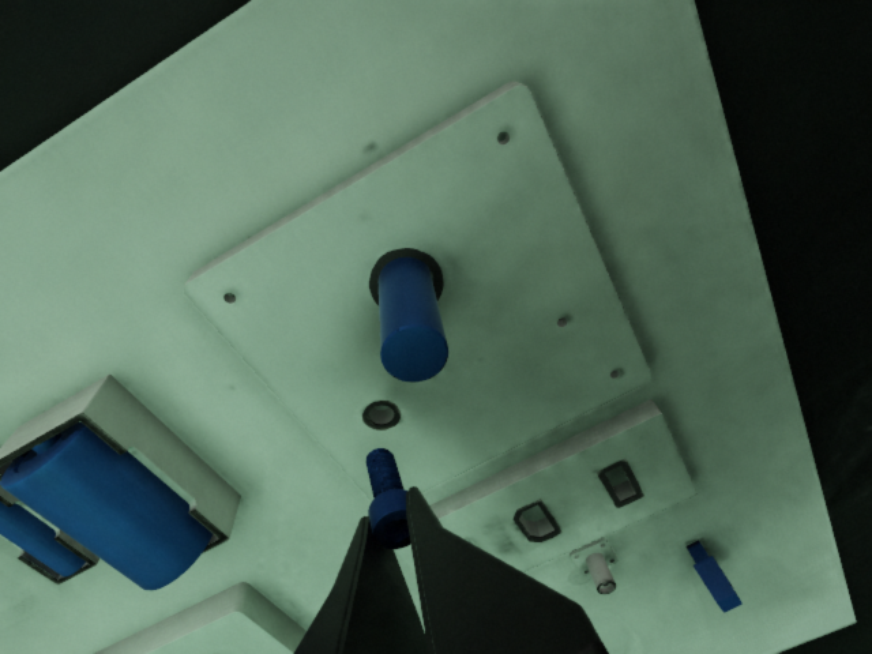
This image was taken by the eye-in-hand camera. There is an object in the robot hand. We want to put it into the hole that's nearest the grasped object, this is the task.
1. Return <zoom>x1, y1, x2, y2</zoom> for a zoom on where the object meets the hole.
<zoom>270, 350, 520, 600</zoom>
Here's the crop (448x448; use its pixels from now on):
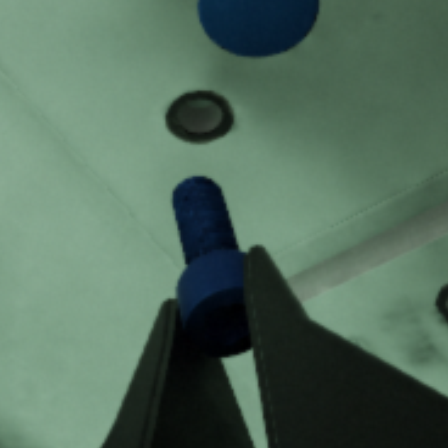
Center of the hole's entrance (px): [200, 117]
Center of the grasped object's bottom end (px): [196, 196]
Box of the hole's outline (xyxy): [177, 99, 222, 135]
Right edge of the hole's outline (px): [222, 116]
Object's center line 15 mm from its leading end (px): [213, 259]
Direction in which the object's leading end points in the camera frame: [-0.25, -0.41, 0.88]
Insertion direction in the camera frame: [-0.10, -0.48, 0.87]
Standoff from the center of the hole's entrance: 29 mm
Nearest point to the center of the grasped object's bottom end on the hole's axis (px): [203, 228]
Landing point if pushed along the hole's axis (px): [194, 87]
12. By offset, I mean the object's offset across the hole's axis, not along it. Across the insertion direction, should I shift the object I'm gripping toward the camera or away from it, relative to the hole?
I should shift it away from the camera.
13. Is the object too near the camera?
Yes
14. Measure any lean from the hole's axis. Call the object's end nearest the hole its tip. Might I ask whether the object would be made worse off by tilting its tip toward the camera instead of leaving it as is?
No
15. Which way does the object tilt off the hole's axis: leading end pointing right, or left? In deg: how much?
8 deg left
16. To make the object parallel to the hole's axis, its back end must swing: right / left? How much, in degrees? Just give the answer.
8 deg left
